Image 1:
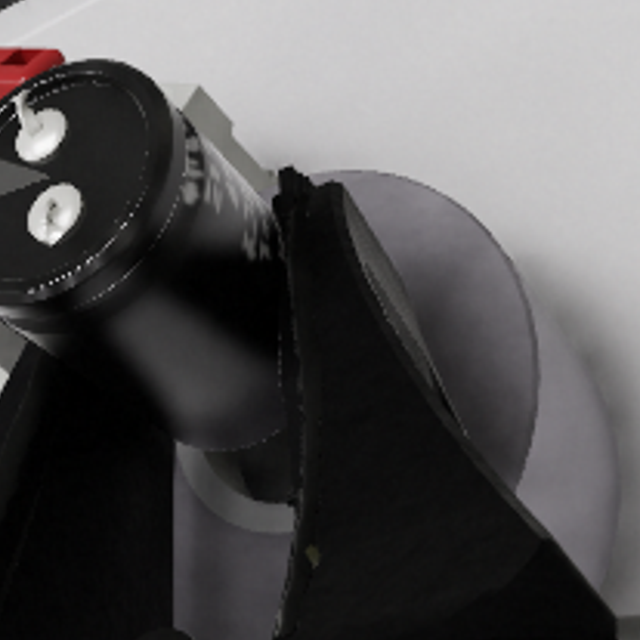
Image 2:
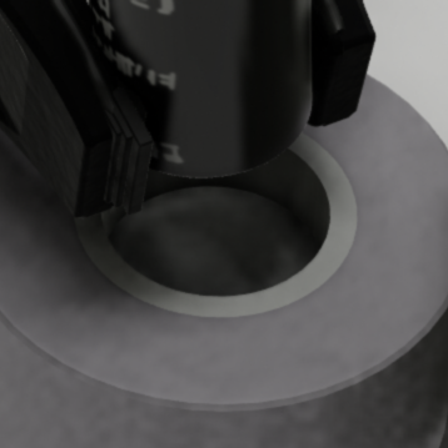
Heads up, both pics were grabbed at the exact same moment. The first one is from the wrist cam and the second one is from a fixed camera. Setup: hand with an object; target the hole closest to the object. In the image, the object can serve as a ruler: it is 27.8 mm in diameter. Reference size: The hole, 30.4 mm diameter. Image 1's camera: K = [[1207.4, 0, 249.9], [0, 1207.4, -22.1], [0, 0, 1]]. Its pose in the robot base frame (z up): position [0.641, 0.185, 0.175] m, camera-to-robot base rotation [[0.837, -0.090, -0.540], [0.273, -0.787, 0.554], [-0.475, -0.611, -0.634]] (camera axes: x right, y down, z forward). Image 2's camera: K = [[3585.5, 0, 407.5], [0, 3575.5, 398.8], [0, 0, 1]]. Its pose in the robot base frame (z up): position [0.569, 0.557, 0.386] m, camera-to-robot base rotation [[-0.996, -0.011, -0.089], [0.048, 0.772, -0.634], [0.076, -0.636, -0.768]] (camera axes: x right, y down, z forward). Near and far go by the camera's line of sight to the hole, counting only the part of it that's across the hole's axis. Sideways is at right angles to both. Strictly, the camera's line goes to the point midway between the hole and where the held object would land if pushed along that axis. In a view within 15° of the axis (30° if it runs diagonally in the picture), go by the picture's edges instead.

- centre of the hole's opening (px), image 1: (293, 387)
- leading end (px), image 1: (239, 340)
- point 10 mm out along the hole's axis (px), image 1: (258, 357)
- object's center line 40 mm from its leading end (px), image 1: (67, 189)
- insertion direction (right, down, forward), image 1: [0.47, 0.61, 0.63]
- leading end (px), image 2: (204, 108)
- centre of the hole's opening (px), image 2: (215, 210)
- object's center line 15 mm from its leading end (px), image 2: (200, 22)
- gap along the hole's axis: 18.2 mm
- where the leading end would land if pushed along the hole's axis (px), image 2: (200, 203)
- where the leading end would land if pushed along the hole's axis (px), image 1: (304, 397)

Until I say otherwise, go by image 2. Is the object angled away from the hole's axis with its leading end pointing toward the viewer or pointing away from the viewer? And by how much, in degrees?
toward, 1.7°

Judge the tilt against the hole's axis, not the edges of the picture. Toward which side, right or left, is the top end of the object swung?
left

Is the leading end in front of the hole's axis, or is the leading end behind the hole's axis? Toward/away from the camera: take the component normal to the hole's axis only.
behind
